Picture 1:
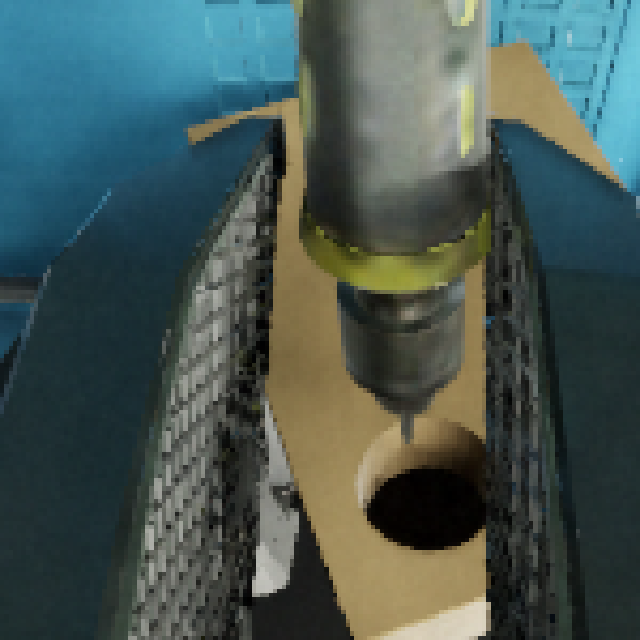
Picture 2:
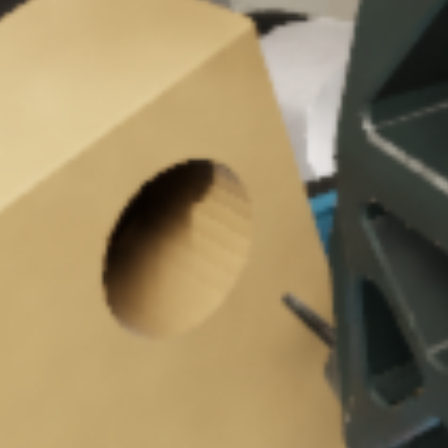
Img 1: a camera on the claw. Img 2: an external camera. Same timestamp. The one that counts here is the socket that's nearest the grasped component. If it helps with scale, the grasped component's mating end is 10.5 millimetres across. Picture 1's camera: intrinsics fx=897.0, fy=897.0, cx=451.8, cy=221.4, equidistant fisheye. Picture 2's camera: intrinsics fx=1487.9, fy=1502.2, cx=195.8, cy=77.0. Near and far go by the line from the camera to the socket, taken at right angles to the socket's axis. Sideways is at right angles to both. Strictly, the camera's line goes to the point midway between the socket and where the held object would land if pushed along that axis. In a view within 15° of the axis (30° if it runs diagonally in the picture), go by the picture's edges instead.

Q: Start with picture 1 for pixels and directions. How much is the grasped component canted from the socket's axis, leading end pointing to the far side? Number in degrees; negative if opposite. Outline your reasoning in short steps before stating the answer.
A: If it were straight, the grasped component would be seen about 23° from end-on
It's seen about 36° from end-on
Its tail end leans 36 - 23 = 13° to the far side, so its leading end points to the near side
Answer: -13
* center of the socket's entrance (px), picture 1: (429, 482)
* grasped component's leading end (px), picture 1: (407, 440)
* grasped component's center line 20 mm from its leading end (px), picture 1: (401, 294)
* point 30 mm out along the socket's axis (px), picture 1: (434, 348)
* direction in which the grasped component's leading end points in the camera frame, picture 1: [-0.01, 0.77, 0.64]
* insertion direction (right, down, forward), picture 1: [-0.04, 0.60, 0.80]
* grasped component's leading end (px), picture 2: (285, 296)
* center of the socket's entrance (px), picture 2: (180, 250)
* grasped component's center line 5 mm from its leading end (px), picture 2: (328, 334)
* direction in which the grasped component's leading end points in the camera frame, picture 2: [-0.62, -0.48, 0.62]
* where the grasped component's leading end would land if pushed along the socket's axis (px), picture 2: (201, 248)
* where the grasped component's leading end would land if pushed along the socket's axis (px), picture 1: (408, 478)
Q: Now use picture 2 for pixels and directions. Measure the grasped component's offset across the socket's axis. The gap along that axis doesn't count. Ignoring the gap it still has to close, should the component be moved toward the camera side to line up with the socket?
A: Yes
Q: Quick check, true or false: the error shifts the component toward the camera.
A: False
